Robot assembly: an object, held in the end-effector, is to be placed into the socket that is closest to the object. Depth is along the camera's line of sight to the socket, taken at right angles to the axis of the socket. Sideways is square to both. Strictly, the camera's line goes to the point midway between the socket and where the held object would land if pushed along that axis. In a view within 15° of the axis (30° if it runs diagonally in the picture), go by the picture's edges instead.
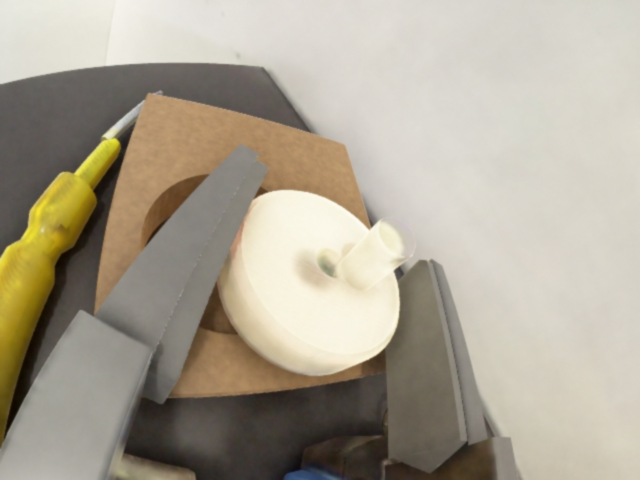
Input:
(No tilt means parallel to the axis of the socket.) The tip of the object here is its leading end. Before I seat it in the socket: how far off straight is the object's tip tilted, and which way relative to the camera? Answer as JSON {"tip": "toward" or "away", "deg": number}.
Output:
{"tip": "toward", "deg": 6}

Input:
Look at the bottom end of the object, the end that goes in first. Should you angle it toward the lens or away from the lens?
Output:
away

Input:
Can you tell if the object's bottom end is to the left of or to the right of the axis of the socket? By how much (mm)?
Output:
right, 19.1 mm

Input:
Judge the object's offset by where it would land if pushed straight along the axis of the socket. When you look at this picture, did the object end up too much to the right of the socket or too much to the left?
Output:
right

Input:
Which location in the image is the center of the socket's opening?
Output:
[231, 244]

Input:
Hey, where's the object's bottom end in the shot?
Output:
[301, 289]

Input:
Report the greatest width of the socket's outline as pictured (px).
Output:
177 px

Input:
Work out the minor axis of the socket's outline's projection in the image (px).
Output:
152 px

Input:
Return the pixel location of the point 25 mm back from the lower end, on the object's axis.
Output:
[371, 225]

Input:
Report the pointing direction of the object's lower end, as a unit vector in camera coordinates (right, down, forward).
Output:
[-0.53, 0.55, 0.64]

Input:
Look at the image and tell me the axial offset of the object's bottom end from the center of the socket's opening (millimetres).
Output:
3.3 mm

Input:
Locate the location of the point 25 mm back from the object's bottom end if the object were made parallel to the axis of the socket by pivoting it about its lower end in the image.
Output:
[369, 236]

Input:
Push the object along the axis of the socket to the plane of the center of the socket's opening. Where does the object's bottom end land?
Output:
[295, 294]
